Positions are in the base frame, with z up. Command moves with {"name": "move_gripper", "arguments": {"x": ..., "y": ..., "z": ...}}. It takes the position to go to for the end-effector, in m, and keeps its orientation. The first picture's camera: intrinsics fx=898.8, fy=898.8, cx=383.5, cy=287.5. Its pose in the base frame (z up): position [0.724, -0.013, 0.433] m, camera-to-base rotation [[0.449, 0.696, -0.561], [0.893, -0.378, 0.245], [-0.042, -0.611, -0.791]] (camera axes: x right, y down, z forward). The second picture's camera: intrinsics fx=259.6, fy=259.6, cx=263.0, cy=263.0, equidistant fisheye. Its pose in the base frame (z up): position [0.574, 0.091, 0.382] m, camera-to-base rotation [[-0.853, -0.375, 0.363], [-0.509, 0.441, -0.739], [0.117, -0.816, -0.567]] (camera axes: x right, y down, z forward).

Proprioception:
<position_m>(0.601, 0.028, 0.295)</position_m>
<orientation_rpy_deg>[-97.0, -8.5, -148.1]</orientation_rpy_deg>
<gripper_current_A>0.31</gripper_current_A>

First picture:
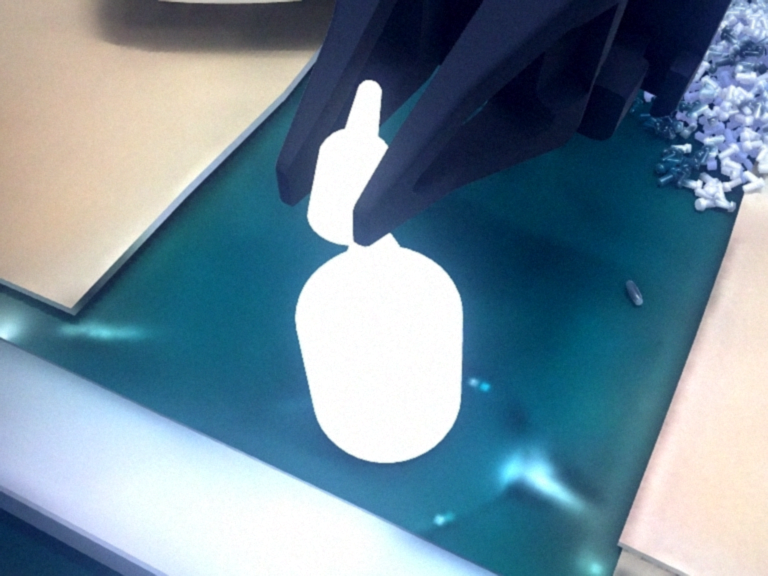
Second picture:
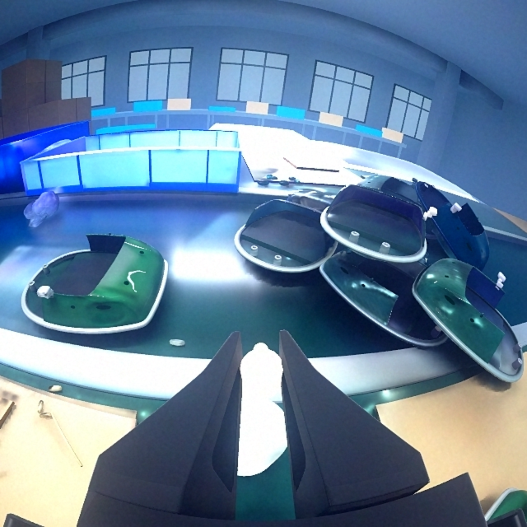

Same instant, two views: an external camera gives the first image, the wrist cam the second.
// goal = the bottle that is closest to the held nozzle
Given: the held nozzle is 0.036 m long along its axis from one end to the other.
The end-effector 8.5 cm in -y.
{"name": "move_gripper", "arguments": {"x": 0.601, "y": -0.057, "z": 0.295}}
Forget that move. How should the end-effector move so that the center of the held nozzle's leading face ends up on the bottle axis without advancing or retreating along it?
{"name": "move_gripper", "arguments": {"x": 0.598, "y": 0.036, "z": 0.295}}
